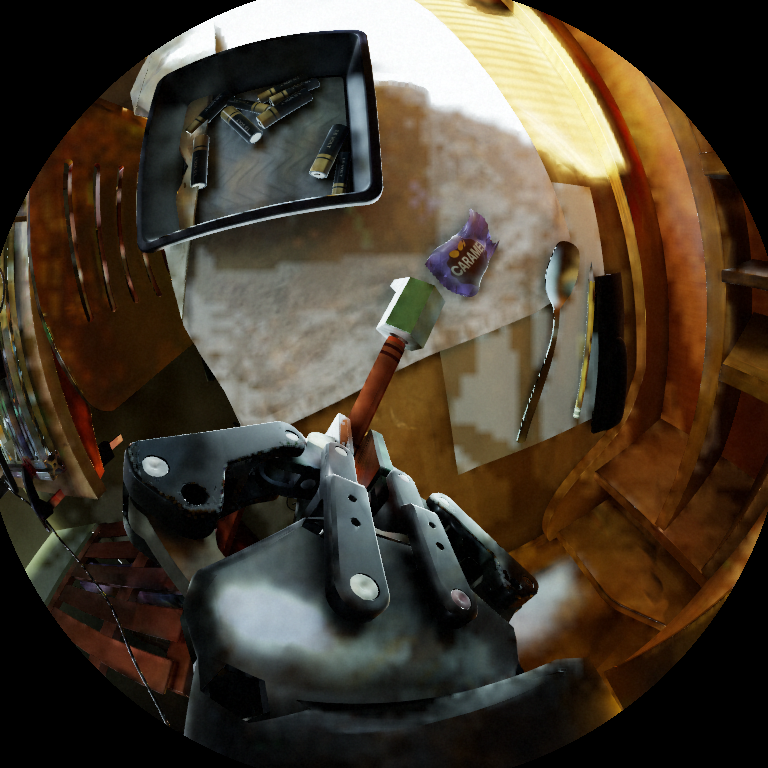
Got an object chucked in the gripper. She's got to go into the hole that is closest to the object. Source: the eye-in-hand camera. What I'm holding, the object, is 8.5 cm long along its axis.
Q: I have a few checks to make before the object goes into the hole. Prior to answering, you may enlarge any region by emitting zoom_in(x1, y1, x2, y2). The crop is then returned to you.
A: zoom_in(340, 300, 440, 400)
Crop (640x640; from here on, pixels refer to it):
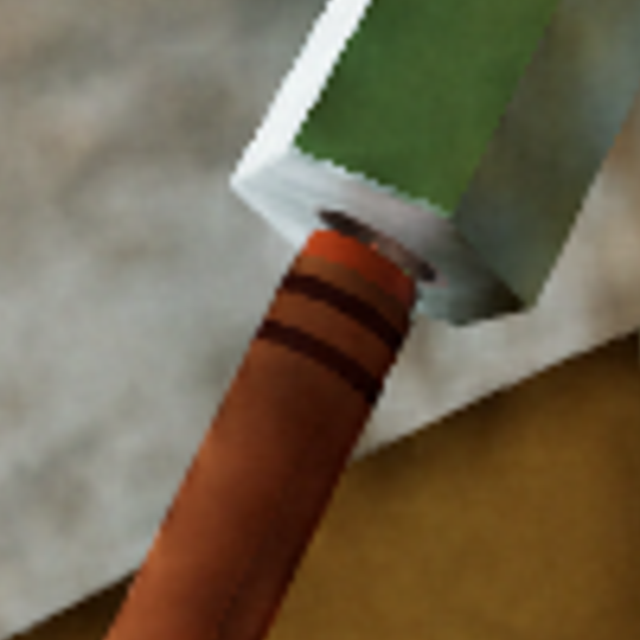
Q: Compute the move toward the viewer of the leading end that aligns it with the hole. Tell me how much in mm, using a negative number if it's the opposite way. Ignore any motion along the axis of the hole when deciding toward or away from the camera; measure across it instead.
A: -1.6
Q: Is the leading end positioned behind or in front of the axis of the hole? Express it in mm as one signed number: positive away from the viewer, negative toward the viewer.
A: -1.6
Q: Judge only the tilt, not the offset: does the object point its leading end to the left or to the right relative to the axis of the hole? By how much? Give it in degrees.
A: Left, 1°
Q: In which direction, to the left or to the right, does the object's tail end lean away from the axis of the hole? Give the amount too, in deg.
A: Right, 1°
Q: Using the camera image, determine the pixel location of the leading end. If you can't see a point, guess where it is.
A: (368, 260)
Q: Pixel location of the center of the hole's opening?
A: (378, 246)
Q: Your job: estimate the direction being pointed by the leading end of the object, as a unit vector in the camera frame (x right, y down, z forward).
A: [0.42, -0.88, 0.22]
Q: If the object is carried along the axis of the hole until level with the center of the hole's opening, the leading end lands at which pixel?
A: (378, 240)
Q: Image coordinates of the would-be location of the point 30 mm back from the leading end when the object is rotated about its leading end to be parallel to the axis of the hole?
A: (215, 559)
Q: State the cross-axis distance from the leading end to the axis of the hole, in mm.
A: 1.6 mm
